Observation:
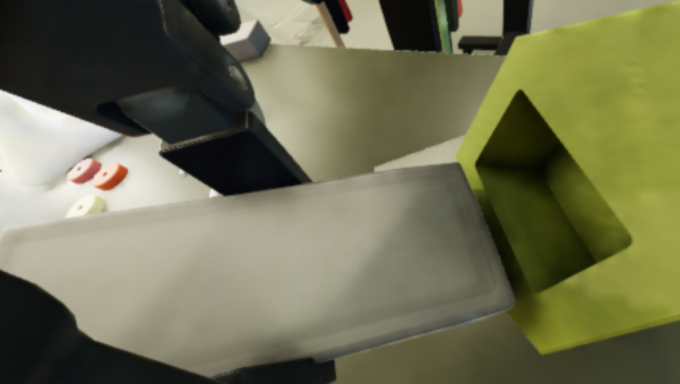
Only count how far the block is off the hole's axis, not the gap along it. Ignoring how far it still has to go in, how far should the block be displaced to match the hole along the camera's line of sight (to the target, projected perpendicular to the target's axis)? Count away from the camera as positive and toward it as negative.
-20 mm

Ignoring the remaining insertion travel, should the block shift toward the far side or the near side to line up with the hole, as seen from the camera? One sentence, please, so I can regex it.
It should shift toward the near side.

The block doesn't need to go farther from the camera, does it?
No, it doesn't.

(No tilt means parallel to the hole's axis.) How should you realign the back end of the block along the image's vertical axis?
Tilt it up

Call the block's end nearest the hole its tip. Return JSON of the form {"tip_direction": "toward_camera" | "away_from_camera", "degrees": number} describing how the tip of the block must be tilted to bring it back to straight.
{"tip_direction": "away_from_camera", "degrees": 11}

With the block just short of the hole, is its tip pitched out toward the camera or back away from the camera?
Out toward the camera

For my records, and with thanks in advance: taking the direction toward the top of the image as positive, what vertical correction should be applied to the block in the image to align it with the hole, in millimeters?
+16 mm

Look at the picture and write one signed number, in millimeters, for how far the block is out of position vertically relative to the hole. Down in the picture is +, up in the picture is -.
+16 mm

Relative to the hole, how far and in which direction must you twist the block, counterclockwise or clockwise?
Twist it 6° counterclockwise.
